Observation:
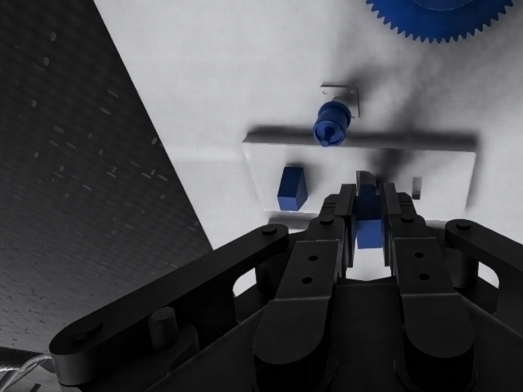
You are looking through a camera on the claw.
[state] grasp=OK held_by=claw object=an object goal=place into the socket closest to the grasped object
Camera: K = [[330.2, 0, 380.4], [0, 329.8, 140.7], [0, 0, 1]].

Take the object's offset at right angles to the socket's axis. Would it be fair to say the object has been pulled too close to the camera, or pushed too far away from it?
pushed
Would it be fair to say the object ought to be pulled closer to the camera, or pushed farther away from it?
pulled
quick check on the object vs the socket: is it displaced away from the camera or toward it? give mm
away from the camera, 5.2 mm
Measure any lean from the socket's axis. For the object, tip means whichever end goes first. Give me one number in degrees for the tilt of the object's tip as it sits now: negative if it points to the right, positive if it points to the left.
+7°
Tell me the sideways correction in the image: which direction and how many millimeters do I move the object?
Left, 2.4 mm
